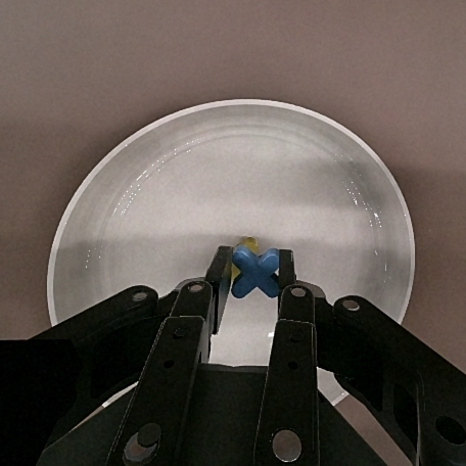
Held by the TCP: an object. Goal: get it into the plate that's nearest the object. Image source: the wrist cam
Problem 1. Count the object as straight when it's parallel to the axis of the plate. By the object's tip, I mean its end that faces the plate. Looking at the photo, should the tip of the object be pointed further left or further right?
It should be pointed further left.
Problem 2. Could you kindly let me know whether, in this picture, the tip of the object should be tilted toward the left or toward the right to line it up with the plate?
The tip should be tilted toward the left.
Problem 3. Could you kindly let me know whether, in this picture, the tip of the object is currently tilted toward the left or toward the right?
The tip is tilted toward the right.
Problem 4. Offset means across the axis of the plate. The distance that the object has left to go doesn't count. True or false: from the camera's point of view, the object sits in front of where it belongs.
True
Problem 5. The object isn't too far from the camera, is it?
No, it isn't.
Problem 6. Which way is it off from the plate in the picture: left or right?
Right
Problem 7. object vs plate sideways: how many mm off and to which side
5 mm, right
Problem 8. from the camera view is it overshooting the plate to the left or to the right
to the right
